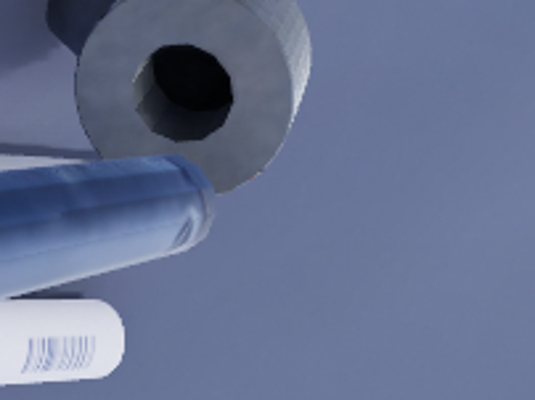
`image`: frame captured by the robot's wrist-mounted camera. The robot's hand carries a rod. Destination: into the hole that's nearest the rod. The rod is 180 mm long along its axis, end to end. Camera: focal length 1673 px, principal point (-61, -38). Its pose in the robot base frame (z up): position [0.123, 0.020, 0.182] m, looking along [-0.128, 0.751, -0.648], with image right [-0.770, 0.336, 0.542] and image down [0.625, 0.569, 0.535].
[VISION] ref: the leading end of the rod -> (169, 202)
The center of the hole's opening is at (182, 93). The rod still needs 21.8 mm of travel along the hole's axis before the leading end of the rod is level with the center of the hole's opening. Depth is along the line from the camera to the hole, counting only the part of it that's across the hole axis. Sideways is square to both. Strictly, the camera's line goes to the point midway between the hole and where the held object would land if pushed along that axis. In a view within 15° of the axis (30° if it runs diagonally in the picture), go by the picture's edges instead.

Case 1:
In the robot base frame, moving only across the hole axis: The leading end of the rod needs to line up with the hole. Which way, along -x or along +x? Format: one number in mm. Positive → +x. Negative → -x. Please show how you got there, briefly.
Move right ≈ -6.3 mm, along [-0.33, 0.43, 0.84]
Move to the far side ≈ -8.5 mm, along [0.82, 0.57, 0.03]
x: -6.3 × -0.33 + -8.5 × 0.82 = -4.9 mm
Answer: -4.9
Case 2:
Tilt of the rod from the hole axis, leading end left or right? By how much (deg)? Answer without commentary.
Right, 15 degrees
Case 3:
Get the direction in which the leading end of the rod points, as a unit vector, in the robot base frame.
[-0.41, 0.86, -0.30]
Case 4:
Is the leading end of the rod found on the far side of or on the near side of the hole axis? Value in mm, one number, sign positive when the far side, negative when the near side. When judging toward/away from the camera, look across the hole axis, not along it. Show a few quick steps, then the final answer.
Leading end at (169, 202), hole at (182, 93)
Gap along the axis ≈ 21.8 mm
Pushed straight in, it lands at (192, 158)
Its miss has a component of 51.9 px to the far side
Scale that way ≈ 6.12 px/mm
Offset = 51.9 / 6.12 = 8.5 mm
Answer: 8.5
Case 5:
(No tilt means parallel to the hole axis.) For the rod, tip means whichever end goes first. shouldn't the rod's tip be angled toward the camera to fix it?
yes
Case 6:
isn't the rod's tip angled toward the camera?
no
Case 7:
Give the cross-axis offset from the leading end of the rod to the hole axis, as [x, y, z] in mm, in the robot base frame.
[-4.9, -7.5, -5.6]
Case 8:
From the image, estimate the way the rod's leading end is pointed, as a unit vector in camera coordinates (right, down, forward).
[0.45, 0.07, 0.89]
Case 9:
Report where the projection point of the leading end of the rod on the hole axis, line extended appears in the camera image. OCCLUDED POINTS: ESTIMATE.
(158, 131)
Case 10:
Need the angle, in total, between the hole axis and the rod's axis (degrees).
17 degrees
